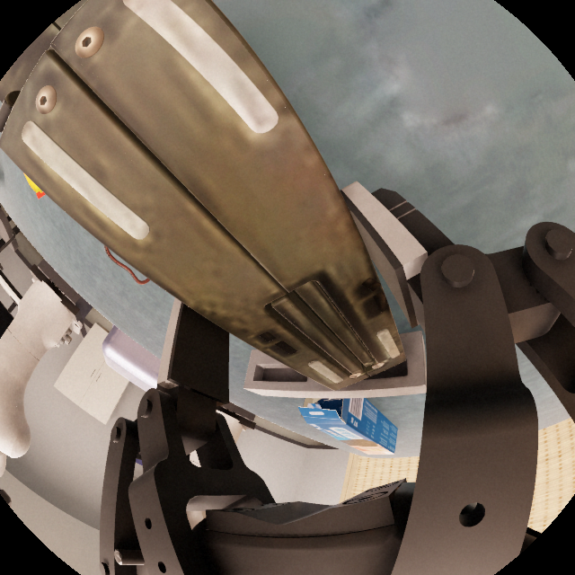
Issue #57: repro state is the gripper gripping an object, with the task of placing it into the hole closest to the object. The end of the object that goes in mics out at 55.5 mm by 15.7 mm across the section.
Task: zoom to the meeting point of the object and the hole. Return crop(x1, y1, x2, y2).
crop(120, 80, 470, 430)
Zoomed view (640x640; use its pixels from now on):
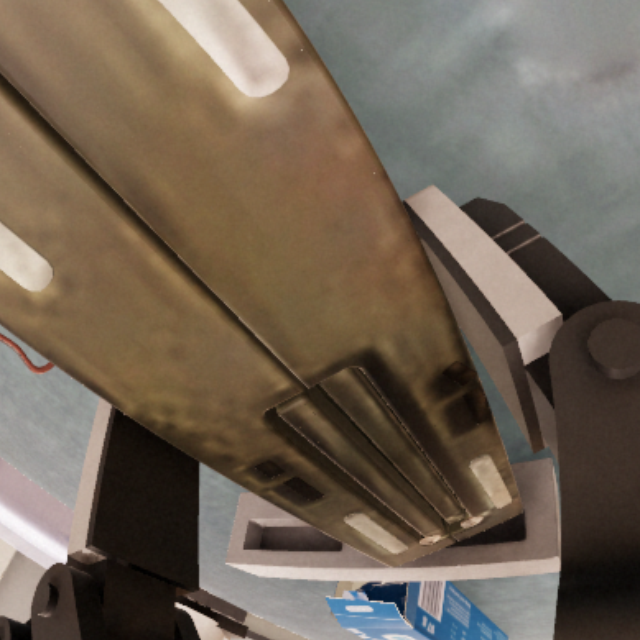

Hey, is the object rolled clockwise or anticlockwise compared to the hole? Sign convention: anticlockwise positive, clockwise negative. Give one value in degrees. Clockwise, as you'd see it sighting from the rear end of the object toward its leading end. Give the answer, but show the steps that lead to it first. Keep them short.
Across its leading end, its midline runs from (386, 551) to (517, 494)
Matched to the hole, that would run from (384, 528) to (522, 518)
So it's rolled about 20° anticlockwise
=> 20

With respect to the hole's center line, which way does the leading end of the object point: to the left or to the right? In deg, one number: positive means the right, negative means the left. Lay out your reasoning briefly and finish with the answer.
Leading end at (451, 524)
50 mm back along its center line: (411, 481)
If it were straight, that would be at (405, 477)
The difference has a component of 5.8 px to the right
At about 3.3 px/mm, that's 5.8 / 3.3 = 1.8 mm
Its rear end leans asin(1.8 / 50) = 2° that way, so its leading end points to the left
=> -2

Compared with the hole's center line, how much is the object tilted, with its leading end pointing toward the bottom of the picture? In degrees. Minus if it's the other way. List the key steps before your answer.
Leading end at (451, 524)
50 mm back along its center line: (411, 481)
If it were straight, that would be at (405, 477)
The difference has a component of 5.8 px toward the bottom of the picture
At about 3.06 px/mm, that's 5.8 / 3.06 = 1.9 mm
Its rear end leans asin(1.9 / 50) = 2° that way, so its leading end points toward the top of the picture
=> -2
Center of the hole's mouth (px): (454, 526)
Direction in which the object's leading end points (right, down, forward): [0.50, 0.52, 0.69]
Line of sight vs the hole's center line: 23 degrees
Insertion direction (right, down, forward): [0.53, 0.54, 0.65]
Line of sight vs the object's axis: 20 degrees
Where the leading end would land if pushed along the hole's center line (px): (453, 527)
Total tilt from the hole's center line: 3 degrees
